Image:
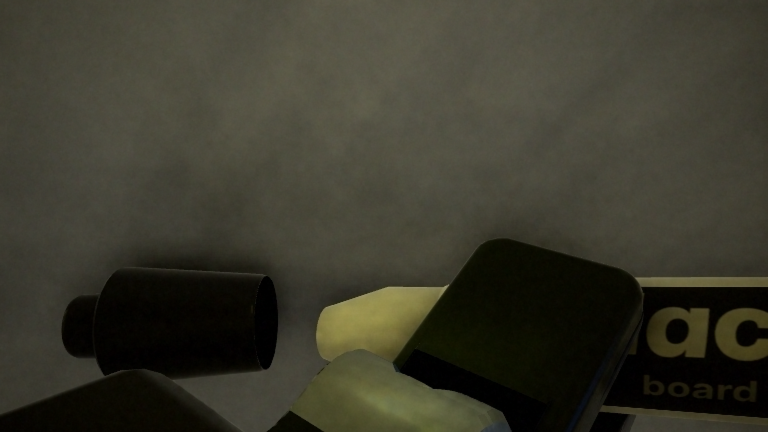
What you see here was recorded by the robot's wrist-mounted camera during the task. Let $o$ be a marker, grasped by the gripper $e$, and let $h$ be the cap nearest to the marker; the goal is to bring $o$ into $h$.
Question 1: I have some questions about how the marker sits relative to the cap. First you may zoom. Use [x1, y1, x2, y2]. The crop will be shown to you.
[220, 230, 420, 430]
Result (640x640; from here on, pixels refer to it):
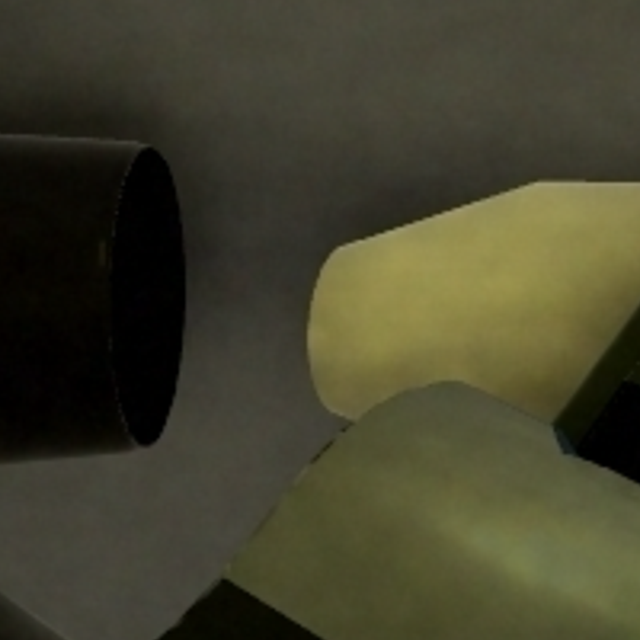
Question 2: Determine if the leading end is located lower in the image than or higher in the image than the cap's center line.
Lower
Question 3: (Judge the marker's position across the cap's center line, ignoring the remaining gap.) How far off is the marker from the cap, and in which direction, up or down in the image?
1.8 mm down
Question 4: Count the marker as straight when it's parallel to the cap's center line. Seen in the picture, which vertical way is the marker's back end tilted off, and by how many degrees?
Down, 3°
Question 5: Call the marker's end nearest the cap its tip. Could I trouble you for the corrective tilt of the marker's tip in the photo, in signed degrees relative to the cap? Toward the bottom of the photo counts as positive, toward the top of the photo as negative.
+3°
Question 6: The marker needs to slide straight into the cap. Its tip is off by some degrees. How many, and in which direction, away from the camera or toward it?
16 degrees, away from the camera.
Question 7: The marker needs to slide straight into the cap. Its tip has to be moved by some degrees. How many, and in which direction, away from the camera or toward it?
16 degrees, toward the camera.
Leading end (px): (344, 328)
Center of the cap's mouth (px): (143, 294)
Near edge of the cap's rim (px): (101, 294)
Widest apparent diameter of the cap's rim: 298 px
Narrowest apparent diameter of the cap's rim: 77 px
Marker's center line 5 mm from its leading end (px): (439, 332)
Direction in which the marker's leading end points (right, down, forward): [-0.94, 0.03, 0.33]
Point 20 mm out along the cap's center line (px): (550, 286)
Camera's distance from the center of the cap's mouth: 9.7 cm
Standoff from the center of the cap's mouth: 9.9 mm
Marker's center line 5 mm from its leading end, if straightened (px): (446, 326)
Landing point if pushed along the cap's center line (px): (142, 333)
